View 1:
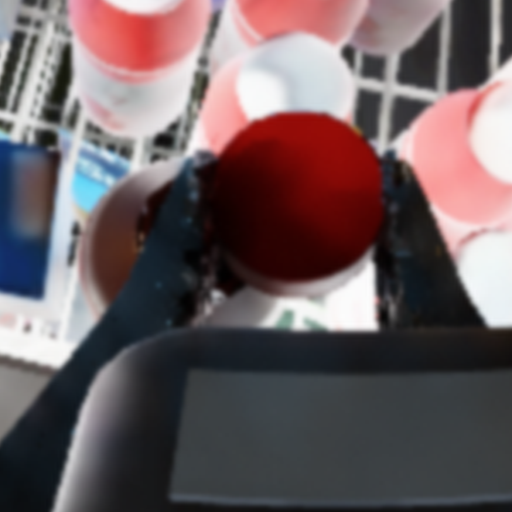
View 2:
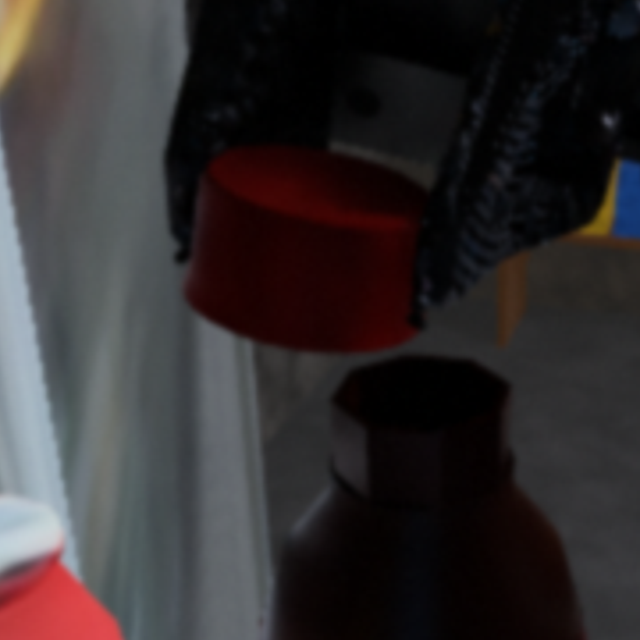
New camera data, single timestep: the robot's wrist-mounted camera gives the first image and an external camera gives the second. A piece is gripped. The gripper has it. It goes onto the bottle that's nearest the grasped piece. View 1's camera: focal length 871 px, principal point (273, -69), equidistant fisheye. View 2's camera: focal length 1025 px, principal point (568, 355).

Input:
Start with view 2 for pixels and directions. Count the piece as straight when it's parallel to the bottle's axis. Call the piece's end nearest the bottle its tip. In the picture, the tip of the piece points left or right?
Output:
left

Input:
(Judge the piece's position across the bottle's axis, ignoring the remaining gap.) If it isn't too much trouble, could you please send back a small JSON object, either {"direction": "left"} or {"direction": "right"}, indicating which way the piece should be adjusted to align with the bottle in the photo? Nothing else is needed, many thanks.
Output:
{"direction": "right"}

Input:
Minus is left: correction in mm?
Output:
14.7 mm

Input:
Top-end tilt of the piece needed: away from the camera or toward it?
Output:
The top end needs tilting 2.2° away from the camera.
